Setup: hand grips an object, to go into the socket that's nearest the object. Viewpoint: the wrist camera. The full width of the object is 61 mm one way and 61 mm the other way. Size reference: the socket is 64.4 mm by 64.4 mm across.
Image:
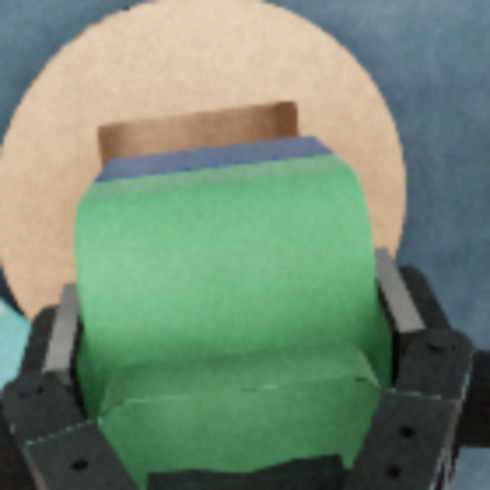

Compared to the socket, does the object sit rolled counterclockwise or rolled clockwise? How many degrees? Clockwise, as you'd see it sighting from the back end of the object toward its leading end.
counterclockwise, 1 degree

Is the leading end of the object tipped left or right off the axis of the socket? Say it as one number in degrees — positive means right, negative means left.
9

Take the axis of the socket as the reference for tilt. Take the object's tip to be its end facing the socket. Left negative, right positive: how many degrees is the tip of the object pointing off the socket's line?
9°

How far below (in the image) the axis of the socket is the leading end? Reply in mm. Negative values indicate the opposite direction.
5

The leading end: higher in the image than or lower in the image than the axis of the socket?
lower

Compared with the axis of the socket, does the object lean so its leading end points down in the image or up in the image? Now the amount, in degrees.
down, 1 degree

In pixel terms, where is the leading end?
[223, 248]

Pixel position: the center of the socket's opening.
[208, 211]

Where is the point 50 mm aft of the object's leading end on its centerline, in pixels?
[229, 302]

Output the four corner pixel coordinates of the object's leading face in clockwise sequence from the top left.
[106, 159], [315, 134], [331, 332], [134, 354]

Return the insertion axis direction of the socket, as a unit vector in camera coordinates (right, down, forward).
[-0.05, -0.25, 0.97]

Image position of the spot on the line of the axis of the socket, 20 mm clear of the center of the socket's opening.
[220, 226]

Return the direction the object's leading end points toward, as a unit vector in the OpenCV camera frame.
[0.11, -0.22, 0.97]

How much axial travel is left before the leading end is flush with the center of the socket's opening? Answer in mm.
Can't tell exactly from this far: roughly 3 to 30 mm. A closer look would settle it.

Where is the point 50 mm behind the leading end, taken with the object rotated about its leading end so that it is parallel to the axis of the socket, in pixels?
[263, 306]

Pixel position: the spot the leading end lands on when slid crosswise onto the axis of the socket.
[222, 230]
